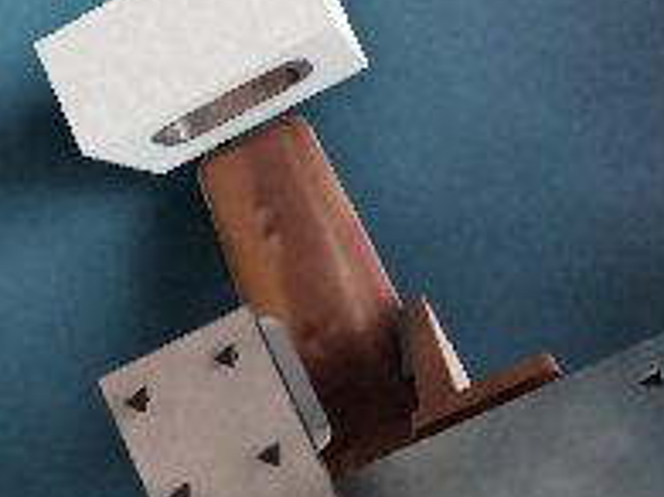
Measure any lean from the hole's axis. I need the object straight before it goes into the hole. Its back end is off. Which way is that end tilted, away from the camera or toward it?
Toward the camera.
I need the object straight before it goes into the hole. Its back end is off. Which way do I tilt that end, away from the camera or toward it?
Away from the camera.
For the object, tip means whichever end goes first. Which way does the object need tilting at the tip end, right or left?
Left
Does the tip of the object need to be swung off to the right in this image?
No.
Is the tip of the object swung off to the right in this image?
Yes.
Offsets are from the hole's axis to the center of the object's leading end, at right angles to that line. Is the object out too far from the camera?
Yes
